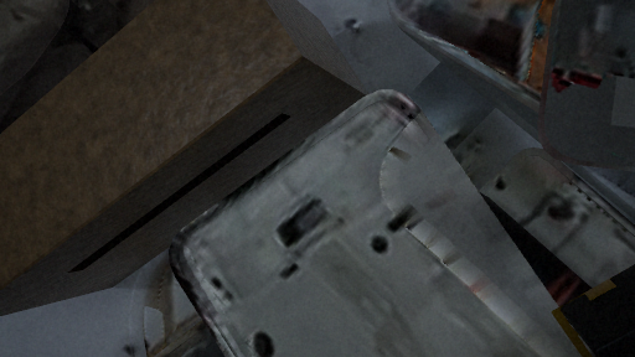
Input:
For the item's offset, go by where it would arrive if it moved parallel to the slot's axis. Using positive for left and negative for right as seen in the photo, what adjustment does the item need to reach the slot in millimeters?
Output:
+24.5 mm
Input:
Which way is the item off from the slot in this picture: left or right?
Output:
right
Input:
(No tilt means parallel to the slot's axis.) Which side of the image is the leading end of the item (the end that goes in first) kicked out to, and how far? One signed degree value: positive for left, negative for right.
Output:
2°
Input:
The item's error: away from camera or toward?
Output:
Toward the camera.
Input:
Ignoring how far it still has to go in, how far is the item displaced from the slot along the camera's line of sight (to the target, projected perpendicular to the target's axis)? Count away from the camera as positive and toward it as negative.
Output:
-13.3 mm
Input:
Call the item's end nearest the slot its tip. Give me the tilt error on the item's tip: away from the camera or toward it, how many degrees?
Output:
Toward the camera, 5°
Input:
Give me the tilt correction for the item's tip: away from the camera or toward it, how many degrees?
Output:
Away from the camera, 5°
